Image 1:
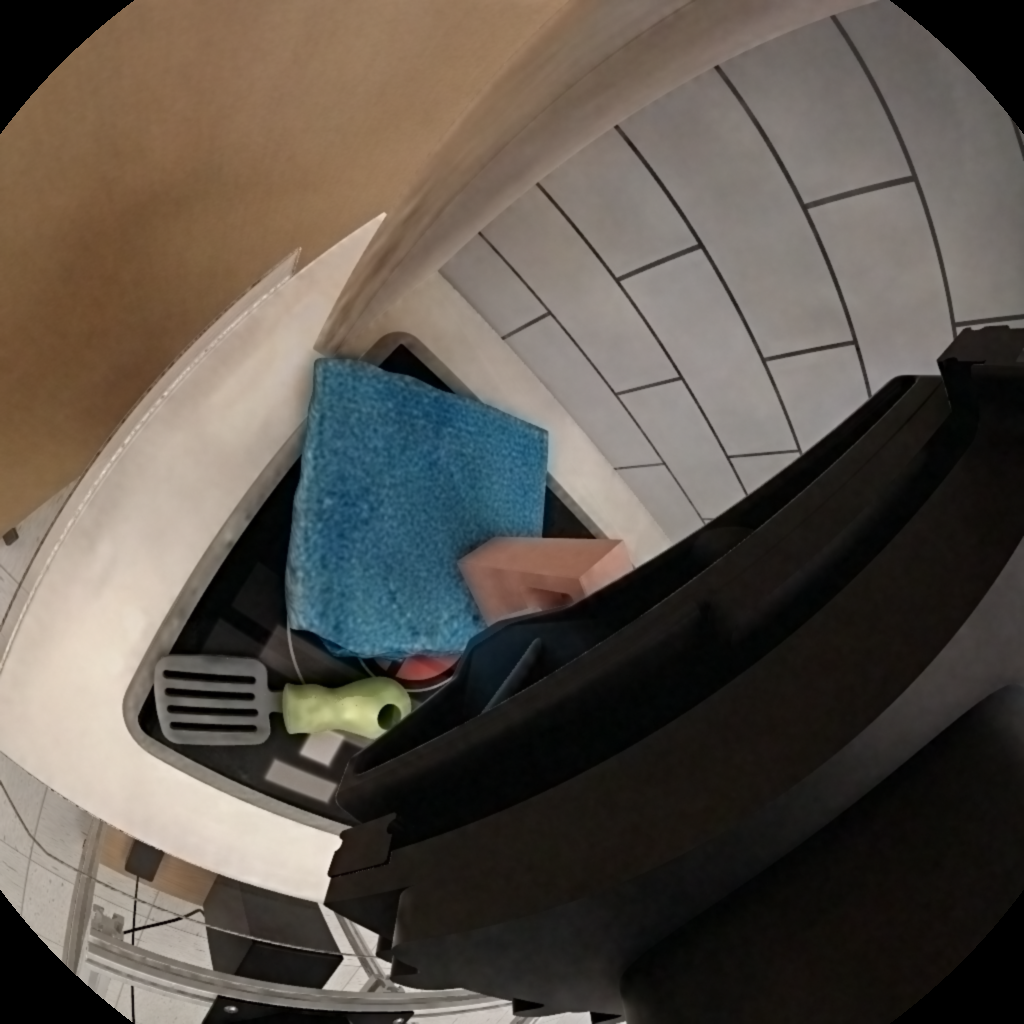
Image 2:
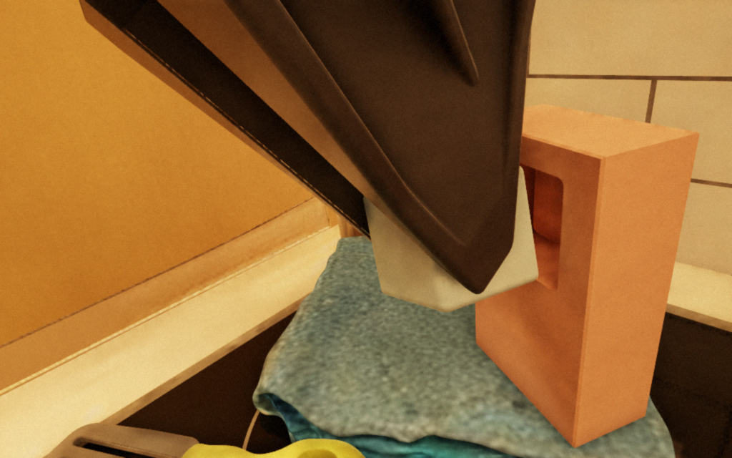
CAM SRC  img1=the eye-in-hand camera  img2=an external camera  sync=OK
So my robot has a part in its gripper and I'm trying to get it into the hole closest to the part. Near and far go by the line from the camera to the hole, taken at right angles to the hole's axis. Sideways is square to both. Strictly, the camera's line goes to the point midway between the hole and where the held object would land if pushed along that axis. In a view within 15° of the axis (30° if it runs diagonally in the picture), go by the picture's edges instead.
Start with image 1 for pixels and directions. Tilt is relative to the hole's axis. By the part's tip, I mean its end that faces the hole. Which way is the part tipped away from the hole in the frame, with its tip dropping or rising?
rising
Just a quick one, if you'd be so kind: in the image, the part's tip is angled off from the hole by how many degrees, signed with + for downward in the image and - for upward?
-11°
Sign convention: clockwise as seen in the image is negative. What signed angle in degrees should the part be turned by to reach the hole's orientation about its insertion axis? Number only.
-19
